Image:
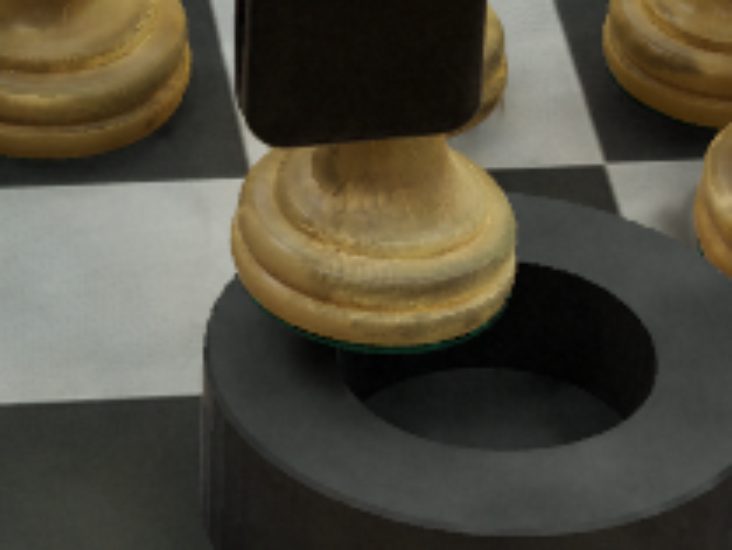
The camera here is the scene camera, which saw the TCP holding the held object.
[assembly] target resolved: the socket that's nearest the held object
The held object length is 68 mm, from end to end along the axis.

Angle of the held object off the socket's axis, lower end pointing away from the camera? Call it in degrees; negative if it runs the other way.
+0.2
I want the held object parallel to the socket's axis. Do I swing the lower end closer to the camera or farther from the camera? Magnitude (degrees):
closer, 0.2°
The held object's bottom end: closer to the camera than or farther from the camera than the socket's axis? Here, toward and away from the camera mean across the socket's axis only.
farther
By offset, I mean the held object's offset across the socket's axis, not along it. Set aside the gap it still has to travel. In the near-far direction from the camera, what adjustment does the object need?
Move it nearer the camera.
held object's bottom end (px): [371, 268]
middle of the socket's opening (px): [495, 352]
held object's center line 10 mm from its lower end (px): [381, 185]
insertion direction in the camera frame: [-0.10, 0.77, 0.63]
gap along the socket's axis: 8.0 mm
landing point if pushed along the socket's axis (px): [368, 333]
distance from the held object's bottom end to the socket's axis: 13.0 mm
